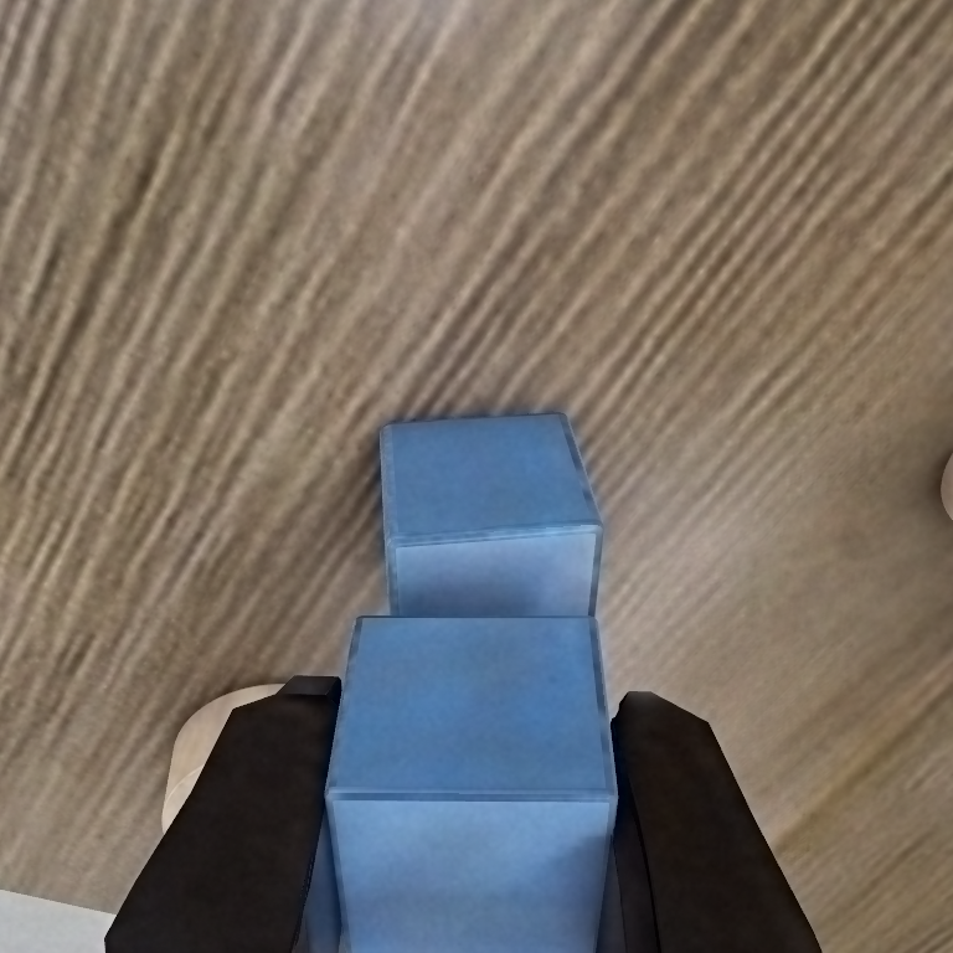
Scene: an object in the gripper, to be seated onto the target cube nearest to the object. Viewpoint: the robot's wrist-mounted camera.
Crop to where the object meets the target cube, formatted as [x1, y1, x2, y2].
[170, 350, 710, 890]
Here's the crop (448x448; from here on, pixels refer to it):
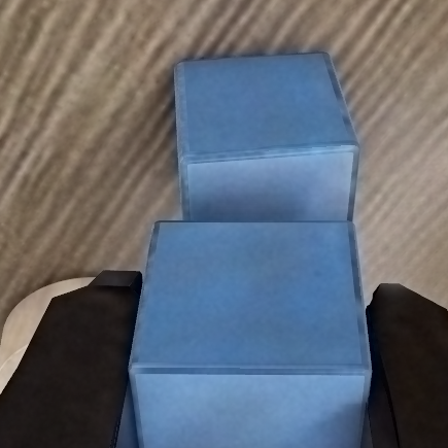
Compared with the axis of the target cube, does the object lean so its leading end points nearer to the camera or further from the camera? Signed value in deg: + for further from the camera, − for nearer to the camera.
1
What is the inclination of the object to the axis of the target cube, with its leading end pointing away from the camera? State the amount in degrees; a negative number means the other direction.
1
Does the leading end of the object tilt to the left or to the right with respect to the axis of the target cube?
Right
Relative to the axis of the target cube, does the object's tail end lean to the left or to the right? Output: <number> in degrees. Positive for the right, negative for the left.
-7
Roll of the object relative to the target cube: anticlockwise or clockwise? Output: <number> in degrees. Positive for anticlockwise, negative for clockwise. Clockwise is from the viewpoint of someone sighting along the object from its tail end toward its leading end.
0
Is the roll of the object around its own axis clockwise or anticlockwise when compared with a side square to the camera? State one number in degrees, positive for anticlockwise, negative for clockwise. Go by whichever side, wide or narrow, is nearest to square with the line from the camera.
1
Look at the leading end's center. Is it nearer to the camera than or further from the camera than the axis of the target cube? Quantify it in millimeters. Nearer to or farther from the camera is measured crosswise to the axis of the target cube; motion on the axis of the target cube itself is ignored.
1.3 mm further
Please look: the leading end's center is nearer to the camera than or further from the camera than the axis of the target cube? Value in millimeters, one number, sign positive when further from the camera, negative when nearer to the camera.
1.3
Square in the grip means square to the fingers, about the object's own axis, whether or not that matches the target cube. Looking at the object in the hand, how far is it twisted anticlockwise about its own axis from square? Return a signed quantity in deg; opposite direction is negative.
1
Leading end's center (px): (254, 289)
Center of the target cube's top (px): (270, 223)
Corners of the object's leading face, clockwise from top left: (152, 216), (355, 218), (344, 354), (165, 352)
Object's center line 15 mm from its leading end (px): (252, 369)
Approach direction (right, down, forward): [-0.10, -0.57, 0.81]
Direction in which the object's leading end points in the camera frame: [0.02, -0.57, 0.82]
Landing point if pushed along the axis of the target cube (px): (246, 233)
